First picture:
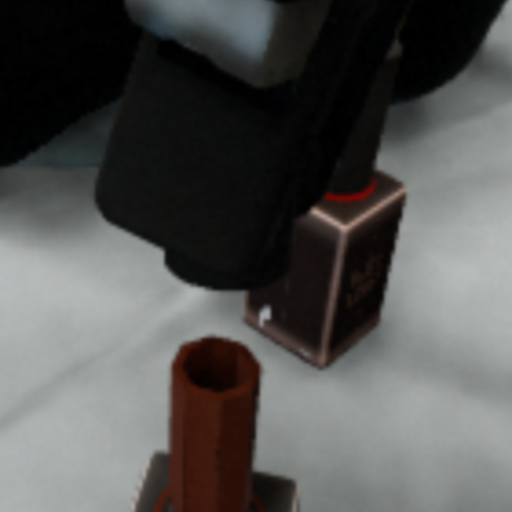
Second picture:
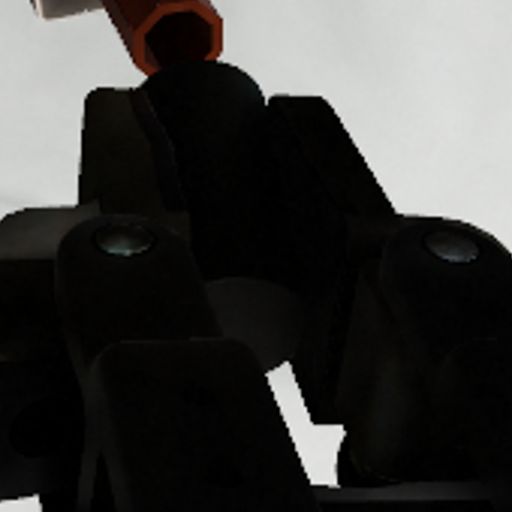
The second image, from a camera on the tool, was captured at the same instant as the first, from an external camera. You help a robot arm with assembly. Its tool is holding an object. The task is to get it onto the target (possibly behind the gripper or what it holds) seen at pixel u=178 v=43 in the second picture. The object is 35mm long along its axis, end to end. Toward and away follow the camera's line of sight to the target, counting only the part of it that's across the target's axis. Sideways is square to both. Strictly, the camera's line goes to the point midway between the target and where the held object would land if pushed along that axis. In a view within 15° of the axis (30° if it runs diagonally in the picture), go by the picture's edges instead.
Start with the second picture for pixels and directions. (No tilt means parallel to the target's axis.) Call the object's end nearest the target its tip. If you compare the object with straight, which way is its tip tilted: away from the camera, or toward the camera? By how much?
Toward the camera, 2 degrees
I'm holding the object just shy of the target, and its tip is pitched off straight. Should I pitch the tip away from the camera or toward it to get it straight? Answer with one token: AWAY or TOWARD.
AWAY
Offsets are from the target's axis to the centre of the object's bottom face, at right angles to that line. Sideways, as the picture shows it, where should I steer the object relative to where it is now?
Further right
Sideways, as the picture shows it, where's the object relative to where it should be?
Too far left
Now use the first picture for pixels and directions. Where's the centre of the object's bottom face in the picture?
[228, 262]
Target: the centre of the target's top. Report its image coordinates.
[216, 367]
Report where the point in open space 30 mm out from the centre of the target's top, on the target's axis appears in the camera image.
[233, 181]
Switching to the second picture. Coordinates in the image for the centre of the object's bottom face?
[195, 113]
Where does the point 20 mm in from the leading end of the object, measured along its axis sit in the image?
[214, 232]
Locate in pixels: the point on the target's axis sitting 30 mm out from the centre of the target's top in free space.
[253, 174]
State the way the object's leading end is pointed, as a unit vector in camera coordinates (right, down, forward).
[0.04, -0.62, 0.78]
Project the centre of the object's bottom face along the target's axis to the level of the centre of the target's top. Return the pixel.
[159, 47]
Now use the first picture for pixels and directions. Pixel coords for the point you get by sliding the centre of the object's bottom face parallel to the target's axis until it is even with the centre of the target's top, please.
[220, 354]
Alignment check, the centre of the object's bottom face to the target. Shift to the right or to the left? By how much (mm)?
1 mm left
